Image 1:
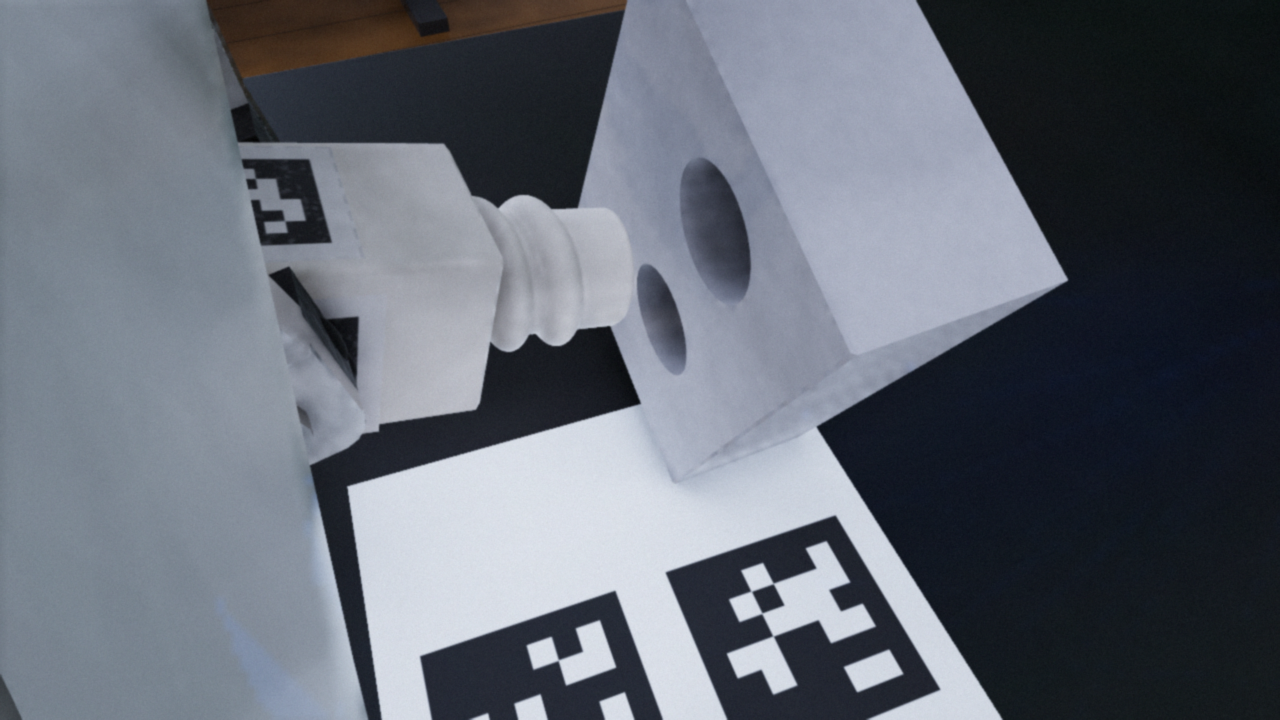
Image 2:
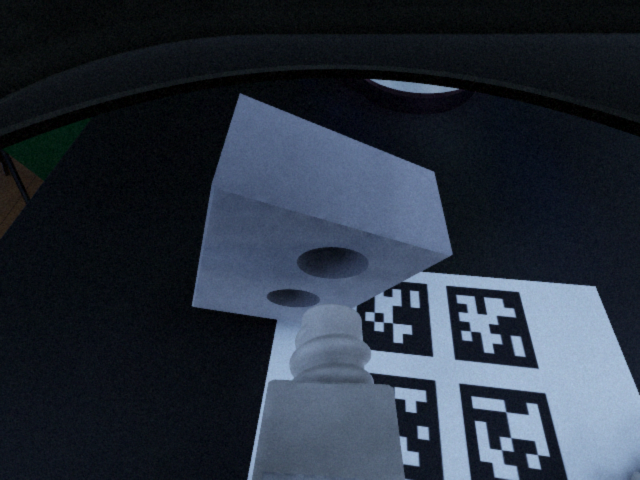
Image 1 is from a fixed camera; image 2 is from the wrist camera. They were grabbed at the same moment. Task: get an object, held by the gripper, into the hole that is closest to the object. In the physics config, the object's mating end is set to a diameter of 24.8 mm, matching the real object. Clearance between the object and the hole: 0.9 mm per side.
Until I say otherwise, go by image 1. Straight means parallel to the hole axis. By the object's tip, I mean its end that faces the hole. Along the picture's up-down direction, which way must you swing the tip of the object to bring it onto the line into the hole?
Upward

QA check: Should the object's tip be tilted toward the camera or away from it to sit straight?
The tip should be tilted 10° toward the camera.

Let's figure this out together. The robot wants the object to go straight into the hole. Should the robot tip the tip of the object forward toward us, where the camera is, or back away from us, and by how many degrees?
Forward toward us, 10 degrees.

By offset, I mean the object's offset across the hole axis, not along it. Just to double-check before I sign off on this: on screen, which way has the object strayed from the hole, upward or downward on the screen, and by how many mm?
Downward, 0.7 mm

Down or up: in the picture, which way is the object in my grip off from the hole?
down

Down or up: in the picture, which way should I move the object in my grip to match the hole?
up
